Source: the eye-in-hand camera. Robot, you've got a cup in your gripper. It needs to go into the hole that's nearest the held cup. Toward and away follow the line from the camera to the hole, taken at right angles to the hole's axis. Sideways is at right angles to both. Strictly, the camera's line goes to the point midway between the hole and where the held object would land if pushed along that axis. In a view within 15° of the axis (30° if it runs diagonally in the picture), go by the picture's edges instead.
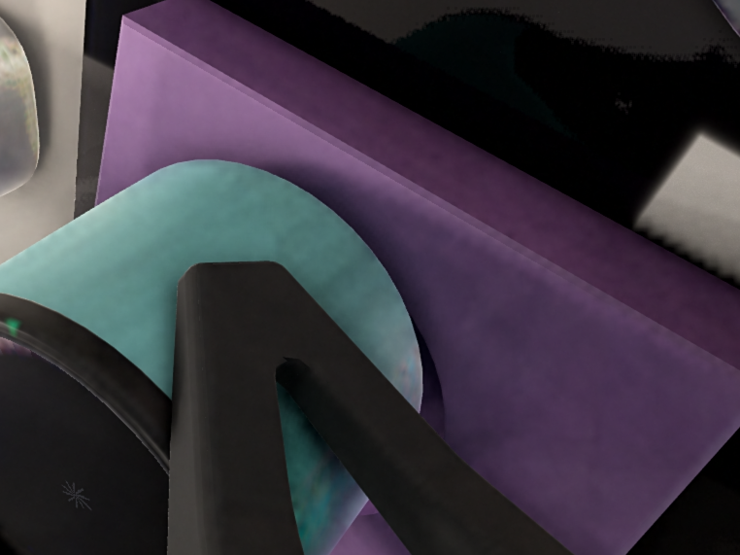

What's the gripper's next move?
Shift the cup 8 mm down in the image and 10 mm away from the camera. Then guide it straight in.

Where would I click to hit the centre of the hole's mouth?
(279, 368)

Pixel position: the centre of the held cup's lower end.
(257, 326)

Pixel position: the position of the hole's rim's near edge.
(382, 279)

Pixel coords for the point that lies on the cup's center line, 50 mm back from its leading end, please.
(47, 521)

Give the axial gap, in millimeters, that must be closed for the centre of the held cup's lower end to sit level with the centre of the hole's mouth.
6 mm

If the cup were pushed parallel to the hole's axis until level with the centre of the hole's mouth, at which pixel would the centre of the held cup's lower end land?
(277, 309)

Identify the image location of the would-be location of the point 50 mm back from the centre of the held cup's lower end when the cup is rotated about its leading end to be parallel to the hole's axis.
(40, 515)
